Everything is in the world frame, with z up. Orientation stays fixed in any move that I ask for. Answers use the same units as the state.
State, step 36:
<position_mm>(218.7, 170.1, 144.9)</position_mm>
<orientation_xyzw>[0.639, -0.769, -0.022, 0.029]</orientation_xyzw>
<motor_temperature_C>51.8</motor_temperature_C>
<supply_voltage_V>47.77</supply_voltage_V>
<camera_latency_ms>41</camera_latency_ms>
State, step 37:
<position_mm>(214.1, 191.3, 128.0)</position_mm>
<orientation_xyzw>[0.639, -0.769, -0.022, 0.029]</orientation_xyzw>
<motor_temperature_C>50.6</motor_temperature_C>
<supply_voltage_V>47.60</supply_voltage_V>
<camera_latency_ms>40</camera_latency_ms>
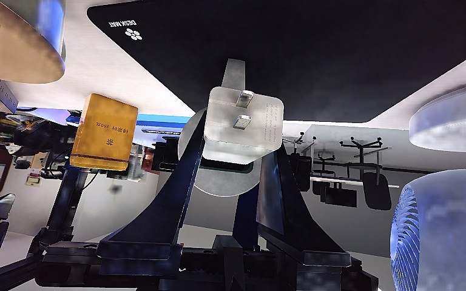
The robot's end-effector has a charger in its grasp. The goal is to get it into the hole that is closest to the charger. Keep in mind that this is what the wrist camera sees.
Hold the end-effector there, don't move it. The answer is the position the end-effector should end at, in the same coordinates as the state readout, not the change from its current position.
(214.1, 191.3, 128.0)
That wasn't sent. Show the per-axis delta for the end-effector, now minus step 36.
(-4.6, 21.2, -16.9)
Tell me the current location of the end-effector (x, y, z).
(214.1, 191.3, 128.0)
